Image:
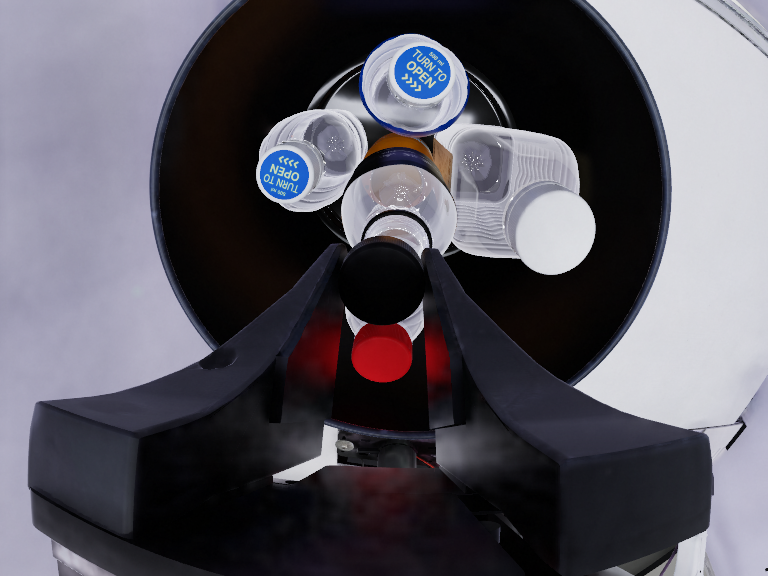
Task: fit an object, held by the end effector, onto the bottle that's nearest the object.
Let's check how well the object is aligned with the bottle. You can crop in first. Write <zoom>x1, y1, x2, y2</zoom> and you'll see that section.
<zoom>330, 230, 470, 370</zoom>
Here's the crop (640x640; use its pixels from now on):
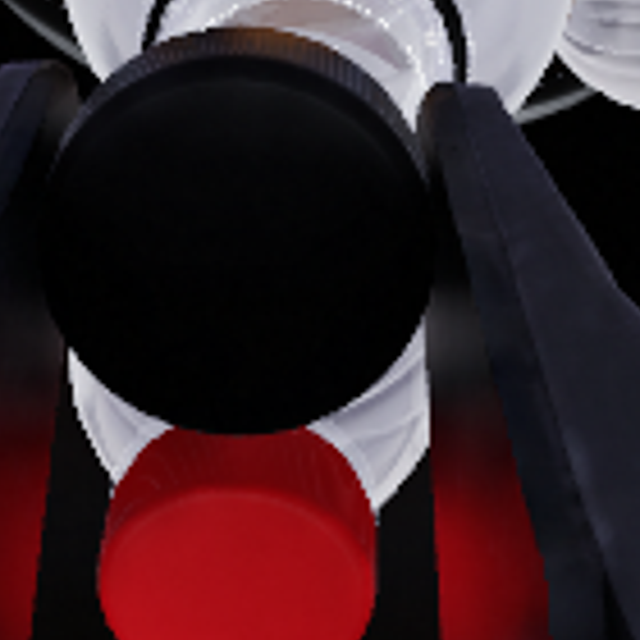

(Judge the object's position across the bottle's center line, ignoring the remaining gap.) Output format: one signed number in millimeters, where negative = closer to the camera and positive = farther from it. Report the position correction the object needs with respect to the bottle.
-2.4

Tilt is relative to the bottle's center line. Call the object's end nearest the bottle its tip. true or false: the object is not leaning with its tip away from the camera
false

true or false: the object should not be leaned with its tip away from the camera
true

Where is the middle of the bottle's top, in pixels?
(299, 116)

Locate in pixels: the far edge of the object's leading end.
(221, 384)

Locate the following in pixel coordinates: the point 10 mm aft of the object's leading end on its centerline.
(235, 251)

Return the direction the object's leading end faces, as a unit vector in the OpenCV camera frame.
[0.04, -0.33, 0.94]

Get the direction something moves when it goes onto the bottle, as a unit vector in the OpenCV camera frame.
[0.06, -0.46, 0.89]

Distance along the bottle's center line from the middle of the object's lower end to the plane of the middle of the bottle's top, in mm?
15.2 mm

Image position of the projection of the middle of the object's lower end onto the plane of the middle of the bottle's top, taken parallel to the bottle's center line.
(252, 136)

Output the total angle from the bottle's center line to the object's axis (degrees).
8°
